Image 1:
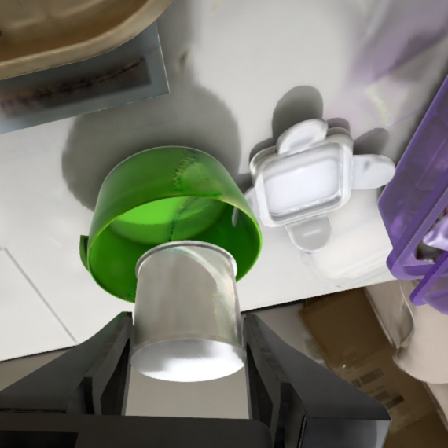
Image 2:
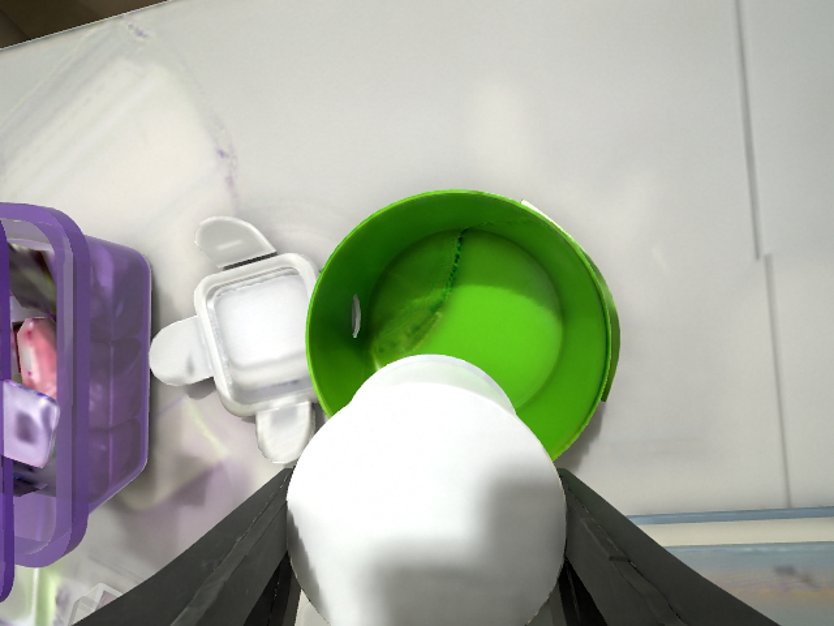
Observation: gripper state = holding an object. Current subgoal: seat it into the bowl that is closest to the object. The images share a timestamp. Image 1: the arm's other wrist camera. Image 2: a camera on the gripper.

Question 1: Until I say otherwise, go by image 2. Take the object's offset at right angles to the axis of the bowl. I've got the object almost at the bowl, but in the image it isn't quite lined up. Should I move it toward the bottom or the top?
top
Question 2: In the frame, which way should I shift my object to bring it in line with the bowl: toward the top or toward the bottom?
top
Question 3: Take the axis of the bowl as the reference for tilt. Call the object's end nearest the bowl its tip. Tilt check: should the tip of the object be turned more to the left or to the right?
right
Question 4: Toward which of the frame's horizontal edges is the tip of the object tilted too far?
Toward the bottom edge
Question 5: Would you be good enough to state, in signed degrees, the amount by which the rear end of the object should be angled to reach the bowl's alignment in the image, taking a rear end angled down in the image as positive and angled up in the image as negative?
+3.4°
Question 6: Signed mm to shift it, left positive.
-2.0 mm
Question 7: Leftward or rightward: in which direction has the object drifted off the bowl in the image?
Leftward
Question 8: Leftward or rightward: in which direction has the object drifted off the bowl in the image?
Leftward
